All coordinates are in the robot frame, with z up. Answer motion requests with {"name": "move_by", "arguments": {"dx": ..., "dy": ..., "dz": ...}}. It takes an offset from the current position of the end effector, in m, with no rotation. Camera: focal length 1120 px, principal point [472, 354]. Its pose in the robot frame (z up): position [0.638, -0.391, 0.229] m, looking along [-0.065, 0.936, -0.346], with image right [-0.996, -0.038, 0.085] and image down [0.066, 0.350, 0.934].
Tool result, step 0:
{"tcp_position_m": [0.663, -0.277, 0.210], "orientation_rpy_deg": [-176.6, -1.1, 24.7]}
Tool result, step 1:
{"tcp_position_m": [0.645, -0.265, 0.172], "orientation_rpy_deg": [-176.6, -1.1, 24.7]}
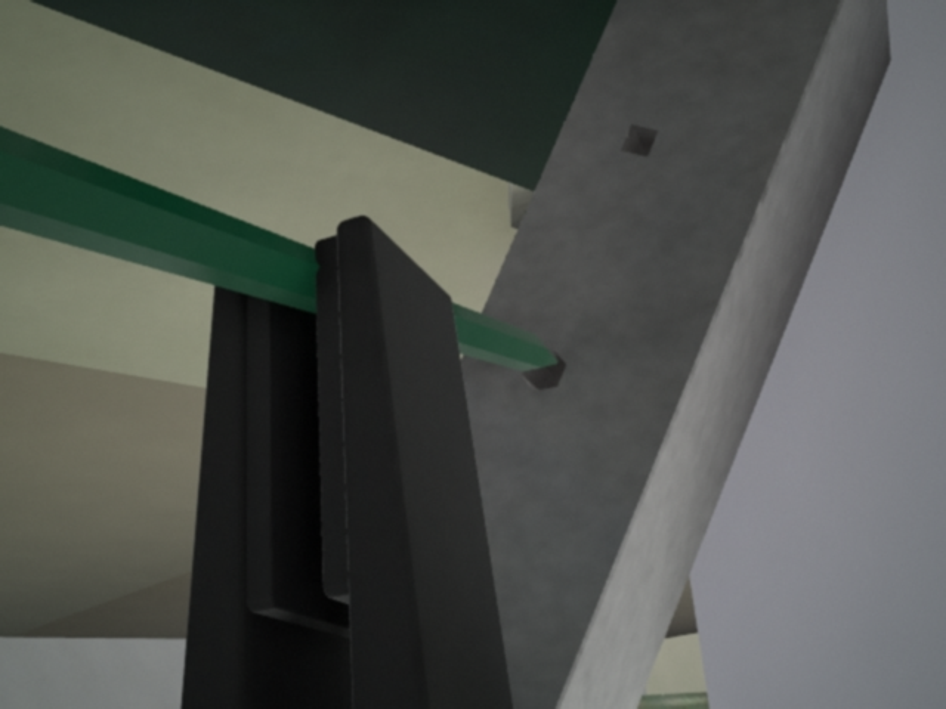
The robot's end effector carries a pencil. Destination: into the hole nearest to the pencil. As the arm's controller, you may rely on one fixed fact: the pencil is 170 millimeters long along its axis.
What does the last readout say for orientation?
[-176.6, -1.1, 24.7]
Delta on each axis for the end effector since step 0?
[-0.018, 0.012, -0.038]
